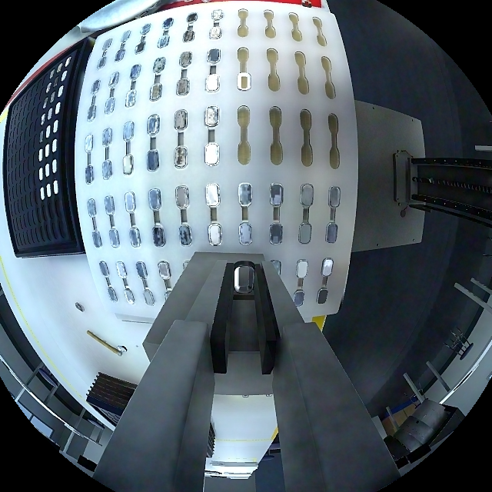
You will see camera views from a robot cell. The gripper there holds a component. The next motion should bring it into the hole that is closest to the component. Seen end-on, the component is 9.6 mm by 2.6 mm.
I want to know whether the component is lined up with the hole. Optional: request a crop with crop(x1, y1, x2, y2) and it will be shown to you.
crop(190, 230, 290, 330)
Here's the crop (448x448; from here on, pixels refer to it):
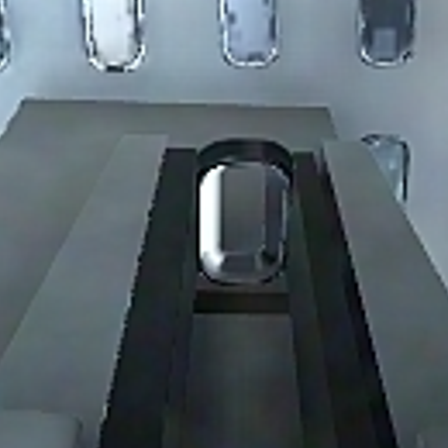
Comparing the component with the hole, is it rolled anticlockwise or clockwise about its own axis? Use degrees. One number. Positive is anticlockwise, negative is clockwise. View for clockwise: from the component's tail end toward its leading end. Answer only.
2
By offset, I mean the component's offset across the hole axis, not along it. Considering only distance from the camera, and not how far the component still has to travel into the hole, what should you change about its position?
Move it closer to the camera
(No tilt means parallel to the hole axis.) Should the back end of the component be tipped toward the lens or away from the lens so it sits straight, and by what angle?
Away from the lens, 11°
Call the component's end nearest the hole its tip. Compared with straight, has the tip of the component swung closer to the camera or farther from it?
farther
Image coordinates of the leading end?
(240, 280)
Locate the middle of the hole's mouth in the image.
(238, 302)
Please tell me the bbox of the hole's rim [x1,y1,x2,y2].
[181, 290, 295, 315]
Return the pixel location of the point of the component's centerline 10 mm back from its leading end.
(243, 199)
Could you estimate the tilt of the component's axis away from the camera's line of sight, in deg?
47
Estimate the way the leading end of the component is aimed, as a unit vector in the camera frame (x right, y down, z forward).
[-0.03, 0.88, 0.48]
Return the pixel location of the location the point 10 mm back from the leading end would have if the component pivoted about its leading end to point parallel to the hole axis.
(244, 188)
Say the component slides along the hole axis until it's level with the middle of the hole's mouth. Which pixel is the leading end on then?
(240, 290)
